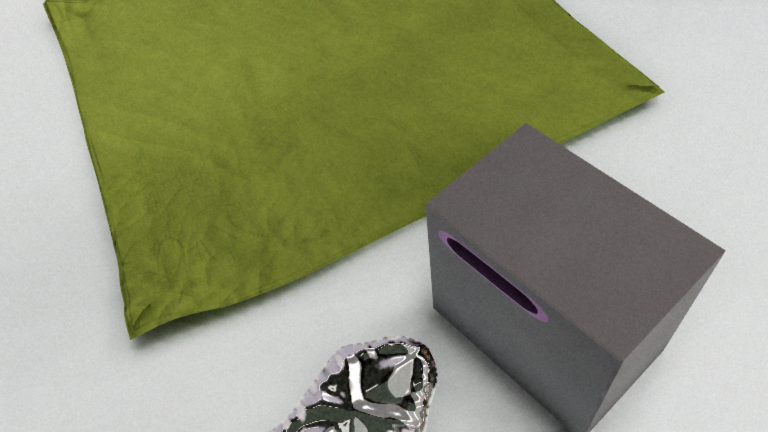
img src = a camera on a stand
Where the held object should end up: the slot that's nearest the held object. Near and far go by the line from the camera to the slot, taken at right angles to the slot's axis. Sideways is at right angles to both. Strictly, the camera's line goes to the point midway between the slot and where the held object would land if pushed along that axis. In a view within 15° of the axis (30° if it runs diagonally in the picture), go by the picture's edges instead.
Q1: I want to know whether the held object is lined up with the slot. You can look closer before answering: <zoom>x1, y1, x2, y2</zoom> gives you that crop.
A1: <zoom>310, 122, 620, 432</zoom>
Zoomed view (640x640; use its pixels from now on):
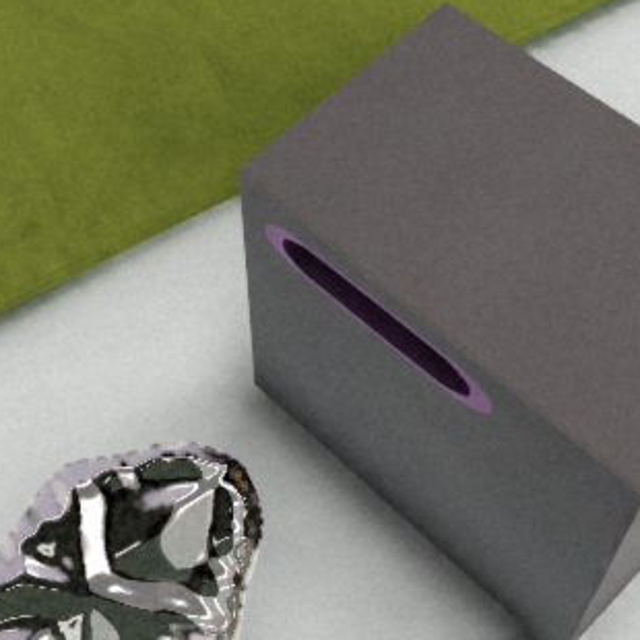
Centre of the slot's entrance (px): [371, 314]
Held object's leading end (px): [238, 464]
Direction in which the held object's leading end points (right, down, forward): [0.73, -0.61, 0.31]
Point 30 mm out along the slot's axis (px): [168, 497]
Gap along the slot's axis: 22.2 mm
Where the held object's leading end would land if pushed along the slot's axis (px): [385, 329]
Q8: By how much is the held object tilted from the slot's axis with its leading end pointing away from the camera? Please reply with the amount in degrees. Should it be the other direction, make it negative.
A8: -1
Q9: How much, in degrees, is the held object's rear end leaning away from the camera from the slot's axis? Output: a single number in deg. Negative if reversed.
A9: 1
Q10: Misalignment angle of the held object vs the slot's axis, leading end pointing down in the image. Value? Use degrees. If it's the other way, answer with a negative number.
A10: -1
